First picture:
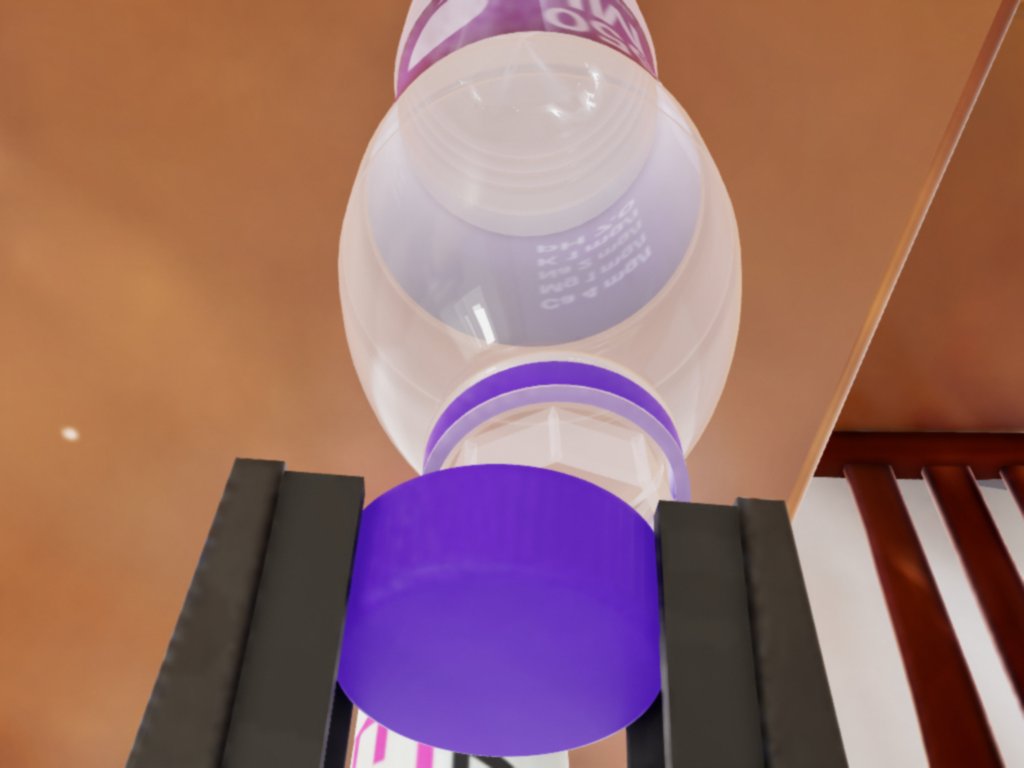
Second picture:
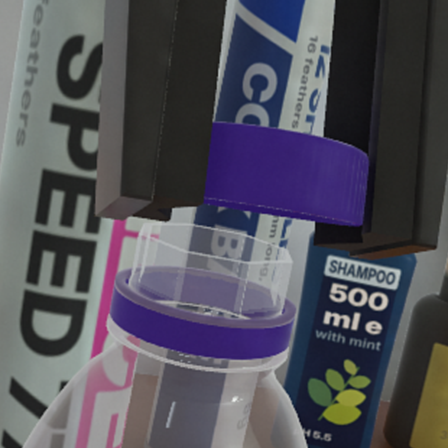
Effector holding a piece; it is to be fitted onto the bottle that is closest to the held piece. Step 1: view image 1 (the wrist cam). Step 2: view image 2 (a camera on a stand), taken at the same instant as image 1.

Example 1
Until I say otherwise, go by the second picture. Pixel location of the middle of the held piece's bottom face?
(264, 210)
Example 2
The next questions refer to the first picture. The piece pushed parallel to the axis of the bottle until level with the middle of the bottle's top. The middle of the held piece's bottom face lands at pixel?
(502, 530)
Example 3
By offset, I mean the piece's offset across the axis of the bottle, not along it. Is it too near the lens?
Yes
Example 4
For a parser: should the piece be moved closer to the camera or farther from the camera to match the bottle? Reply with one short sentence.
It should be moved farther from the camera.
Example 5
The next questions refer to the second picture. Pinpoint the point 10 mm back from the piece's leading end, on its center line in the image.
(273, 151)
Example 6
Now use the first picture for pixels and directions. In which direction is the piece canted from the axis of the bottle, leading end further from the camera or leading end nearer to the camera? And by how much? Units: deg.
Nearer, 10°
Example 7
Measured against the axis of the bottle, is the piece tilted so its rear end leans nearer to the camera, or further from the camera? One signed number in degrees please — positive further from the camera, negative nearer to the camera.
+10
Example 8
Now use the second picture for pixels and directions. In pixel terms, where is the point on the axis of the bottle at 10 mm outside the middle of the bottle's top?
(227, 184)
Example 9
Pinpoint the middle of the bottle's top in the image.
(216, 241)
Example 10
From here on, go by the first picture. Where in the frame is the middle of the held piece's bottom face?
(502, 573)
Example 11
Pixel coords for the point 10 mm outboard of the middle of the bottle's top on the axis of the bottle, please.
(563, 619)
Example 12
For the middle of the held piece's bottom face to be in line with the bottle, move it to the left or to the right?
Right
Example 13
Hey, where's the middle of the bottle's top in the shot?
(558, 553)
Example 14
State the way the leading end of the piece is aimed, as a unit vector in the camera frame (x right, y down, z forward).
[0.03, -0.67, 0.74]
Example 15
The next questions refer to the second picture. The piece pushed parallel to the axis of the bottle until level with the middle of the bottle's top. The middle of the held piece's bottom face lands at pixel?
(256, 250)
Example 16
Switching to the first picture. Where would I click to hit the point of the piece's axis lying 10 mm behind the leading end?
(498, 659)
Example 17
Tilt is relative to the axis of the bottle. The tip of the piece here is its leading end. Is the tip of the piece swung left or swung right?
It's swung right.
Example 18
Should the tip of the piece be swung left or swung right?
It should be swung left.
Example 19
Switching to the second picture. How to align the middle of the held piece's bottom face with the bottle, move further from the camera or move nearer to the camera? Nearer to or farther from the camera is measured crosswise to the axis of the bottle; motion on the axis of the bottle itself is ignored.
Further
